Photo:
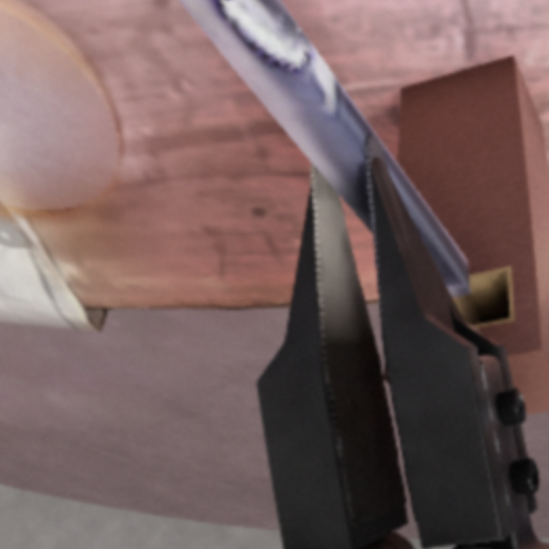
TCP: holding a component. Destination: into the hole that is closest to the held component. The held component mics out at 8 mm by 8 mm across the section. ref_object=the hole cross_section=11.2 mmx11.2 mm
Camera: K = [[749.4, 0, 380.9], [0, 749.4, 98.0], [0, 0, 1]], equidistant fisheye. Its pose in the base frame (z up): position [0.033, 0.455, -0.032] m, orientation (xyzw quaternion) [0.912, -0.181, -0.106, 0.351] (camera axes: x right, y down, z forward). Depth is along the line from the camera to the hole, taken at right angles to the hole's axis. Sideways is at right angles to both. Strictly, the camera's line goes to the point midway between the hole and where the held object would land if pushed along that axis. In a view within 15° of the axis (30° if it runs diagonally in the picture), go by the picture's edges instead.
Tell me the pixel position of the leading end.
(450, 282)

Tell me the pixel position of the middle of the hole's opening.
(481, 299)

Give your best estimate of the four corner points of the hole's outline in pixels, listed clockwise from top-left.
(455, 281), (507, 270), (509, 317), (455, 328)

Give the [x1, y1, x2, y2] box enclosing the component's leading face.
[431, 260, 470, 303]

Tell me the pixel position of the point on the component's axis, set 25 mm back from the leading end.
(397, 215)

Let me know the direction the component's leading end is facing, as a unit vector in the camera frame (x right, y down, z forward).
[0.44, 0.64, 0.63]

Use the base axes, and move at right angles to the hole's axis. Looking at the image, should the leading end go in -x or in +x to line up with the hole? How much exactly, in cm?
0.5 cm +x

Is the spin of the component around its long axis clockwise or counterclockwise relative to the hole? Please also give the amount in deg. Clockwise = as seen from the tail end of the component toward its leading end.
3° counterclockwise

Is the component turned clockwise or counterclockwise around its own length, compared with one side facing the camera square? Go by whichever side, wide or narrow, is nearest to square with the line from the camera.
Clockwise

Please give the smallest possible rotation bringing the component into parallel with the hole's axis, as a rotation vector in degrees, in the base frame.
[-3, 0, -2]

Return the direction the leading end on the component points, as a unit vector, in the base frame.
[0.03, -1.00, -0.05]

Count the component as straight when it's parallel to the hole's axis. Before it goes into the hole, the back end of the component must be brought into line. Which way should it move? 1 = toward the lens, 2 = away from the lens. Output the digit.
2

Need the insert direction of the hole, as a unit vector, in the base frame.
[0.00, -1.00, 0.00]

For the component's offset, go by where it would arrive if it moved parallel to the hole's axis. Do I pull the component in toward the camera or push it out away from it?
Pull it in toward the camera, 5 mm.

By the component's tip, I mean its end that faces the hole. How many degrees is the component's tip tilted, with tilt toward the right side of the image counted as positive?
3°

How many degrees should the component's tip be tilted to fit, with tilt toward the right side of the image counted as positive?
-3°
